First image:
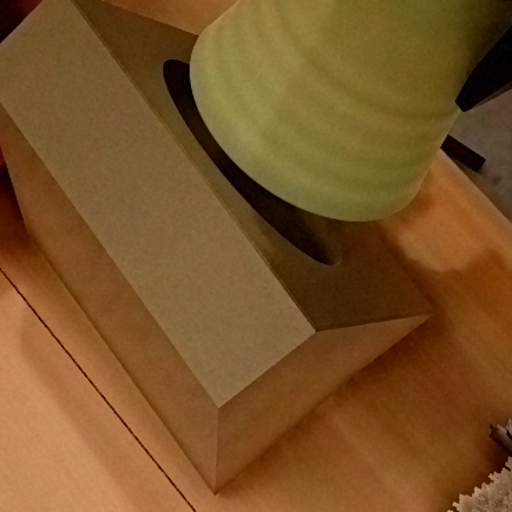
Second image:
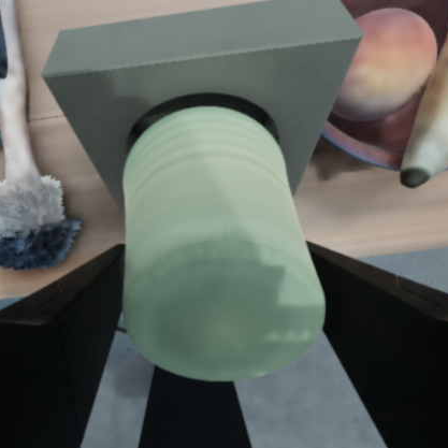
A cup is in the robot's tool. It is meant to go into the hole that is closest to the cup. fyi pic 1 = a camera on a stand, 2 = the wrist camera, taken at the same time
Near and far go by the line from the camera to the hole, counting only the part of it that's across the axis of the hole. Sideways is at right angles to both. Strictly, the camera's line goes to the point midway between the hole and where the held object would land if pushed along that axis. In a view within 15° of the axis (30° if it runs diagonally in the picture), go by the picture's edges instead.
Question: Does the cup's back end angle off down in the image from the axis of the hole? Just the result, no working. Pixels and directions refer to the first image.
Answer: No

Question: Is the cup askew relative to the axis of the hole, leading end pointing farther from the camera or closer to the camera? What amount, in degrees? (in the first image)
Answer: Farther, 27°

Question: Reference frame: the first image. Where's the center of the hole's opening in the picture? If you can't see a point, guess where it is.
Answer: [254, 161]

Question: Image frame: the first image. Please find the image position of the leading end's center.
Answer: [308, 114]

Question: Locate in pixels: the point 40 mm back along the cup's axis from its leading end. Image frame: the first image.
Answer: [382, 19]

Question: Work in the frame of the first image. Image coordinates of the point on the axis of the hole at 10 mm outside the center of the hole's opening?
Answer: [279, 139]

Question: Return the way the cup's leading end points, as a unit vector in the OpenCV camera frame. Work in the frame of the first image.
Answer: [-0.38, 0.50, 0.78]

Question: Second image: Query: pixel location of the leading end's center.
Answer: [203, 187]

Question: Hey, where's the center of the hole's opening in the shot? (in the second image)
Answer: [200, 155]

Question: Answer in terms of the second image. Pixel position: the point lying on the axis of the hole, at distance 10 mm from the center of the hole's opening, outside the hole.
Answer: [201, 169]

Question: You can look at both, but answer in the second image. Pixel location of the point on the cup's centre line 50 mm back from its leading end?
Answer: [212, 255]

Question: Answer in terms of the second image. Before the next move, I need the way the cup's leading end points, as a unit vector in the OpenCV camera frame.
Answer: [0.04, -0.47, 0.88]

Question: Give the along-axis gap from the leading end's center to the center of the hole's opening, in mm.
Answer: 21.4 mm

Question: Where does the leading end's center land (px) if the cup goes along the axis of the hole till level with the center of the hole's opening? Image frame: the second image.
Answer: [200, 154]

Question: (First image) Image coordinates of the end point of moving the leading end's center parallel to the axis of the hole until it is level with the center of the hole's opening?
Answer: [254, 161]
